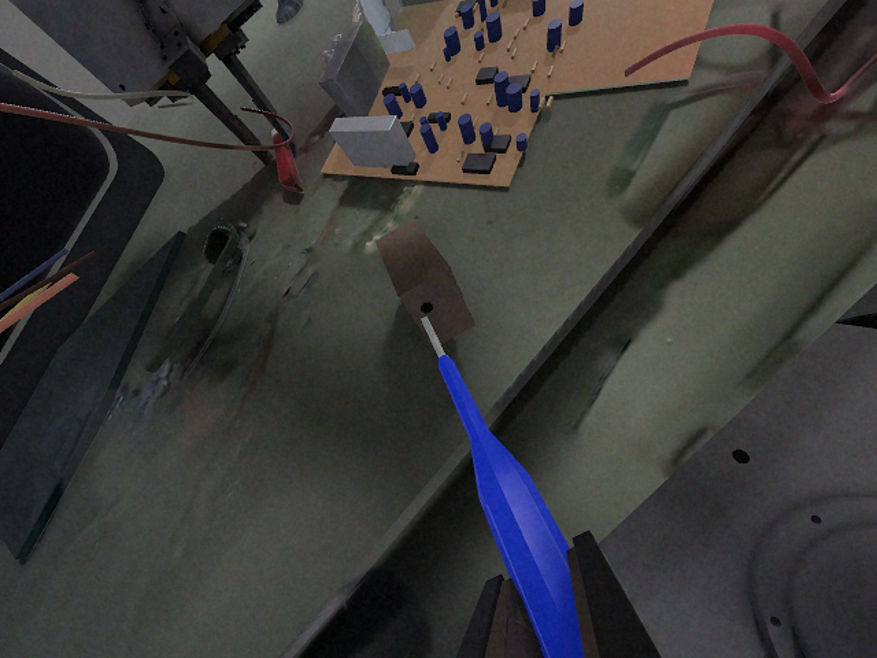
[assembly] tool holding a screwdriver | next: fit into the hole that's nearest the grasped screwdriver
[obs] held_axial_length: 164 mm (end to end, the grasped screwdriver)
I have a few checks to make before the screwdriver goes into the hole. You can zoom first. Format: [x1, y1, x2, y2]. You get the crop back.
[360, 250, 500, 390]
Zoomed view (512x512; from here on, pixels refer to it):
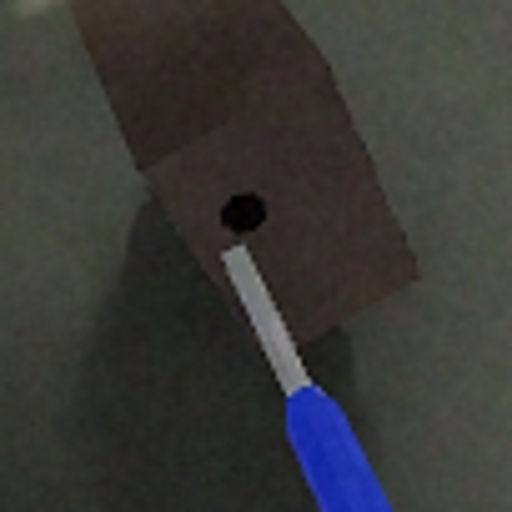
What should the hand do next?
Shift the screwdriver 3.4 mm right and 1.4 mm away from the camera. Then push it straight in.
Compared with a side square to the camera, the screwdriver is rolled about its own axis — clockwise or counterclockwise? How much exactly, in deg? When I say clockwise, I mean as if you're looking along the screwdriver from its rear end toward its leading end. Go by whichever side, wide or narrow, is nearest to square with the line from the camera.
Unclear from this view: somewhere between 7° clockwise and 26° counterclockwise. A closer look or another angle would help.
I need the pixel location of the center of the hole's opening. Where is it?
(244, 213)
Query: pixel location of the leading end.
(232, 248)
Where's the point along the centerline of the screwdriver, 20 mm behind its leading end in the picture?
(283, 356)
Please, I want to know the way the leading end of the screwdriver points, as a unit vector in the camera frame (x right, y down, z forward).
[-0.32, -0.62, 0.72]
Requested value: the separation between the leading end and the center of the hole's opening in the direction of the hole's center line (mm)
6.8
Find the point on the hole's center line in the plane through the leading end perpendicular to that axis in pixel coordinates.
(260, 244)
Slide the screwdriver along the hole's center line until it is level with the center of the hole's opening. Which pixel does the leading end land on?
(217, 217)
